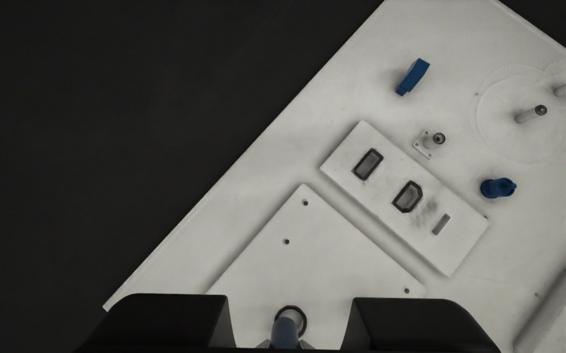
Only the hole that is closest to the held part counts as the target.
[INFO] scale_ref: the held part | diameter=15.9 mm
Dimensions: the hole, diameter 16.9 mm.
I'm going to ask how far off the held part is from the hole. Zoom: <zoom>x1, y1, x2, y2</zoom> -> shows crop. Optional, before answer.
<zoom>230, 253, 330, 353</zoom>
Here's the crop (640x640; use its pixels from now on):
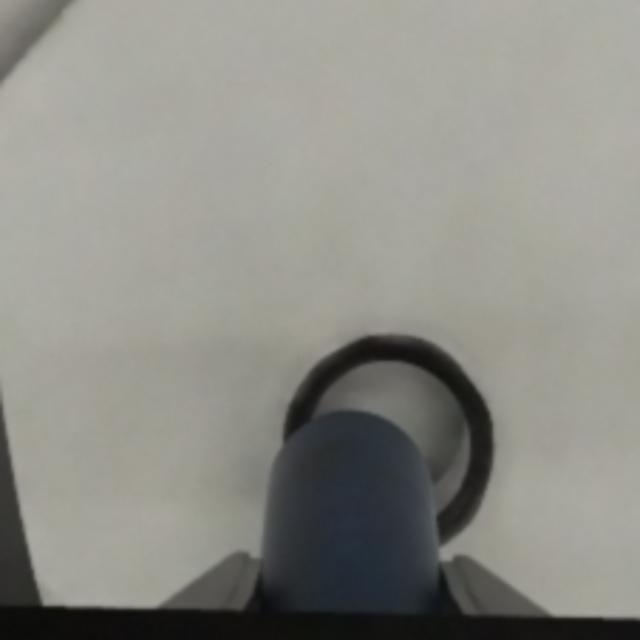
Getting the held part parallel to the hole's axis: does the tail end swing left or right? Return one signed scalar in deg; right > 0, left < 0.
1
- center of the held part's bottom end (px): (349, 495)
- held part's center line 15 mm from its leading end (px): (350, 571)
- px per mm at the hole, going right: 9.6
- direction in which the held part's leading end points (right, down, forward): [0.00, 0.13, 0.99]
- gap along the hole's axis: 13.9 mm
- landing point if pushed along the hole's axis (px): (348, 439)
